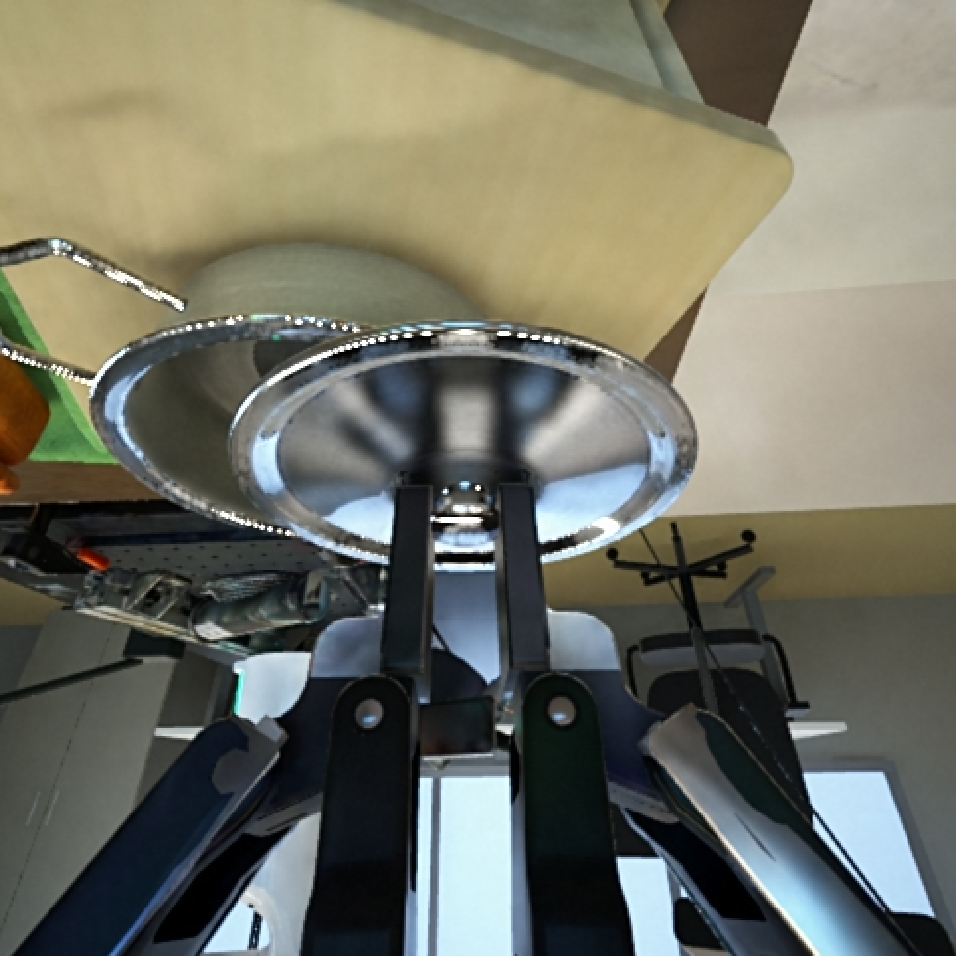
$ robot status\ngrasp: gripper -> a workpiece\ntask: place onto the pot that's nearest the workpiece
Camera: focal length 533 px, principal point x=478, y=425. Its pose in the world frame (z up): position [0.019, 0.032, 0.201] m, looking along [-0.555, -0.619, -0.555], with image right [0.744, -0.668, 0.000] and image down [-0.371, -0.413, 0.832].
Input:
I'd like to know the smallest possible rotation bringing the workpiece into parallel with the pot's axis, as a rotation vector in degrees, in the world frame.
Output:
[1, -2, 0]
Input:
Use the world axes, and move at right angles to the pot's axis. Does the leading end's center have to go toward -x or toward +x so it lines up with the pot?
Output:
-x
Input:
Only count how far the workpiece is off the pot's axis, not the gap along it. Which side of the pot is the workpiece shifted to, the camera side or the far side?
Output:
The camera side, 10 mm.
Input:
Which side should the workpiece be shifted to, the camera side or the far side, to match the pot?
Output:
The far side, 10 mm.
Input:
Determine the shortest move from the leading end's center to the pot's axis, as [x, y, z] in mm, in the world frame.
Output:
[-26.2, 17.6, 0.0]
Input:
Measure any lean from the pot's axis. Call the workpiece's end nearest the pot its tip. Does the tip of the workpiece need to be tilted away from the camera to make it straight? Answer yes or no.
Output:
no
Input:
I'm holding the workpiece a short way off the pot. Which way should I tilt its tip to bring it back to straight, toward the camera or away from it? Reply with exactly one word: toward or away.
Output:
toward
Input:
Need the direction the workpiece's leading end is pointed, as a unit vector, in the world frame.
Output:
[-0.04, -0.02, -1.00]
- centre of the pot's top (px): x=333, y=470
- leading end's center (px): x=465, y=478
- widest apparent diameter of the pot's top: 462 px
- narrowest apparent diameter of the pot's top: 220 px
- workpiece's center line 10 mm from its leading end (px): x=465, y=519
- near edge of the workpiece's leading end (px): x=514, y=315
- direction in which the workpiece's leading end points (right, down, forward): [-0.02, -0.81, 0.59]
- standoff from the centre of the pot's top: 5 mm
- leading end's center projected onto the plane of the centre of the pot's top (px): x=465, y=460
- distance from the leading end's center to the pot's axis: 32 mm
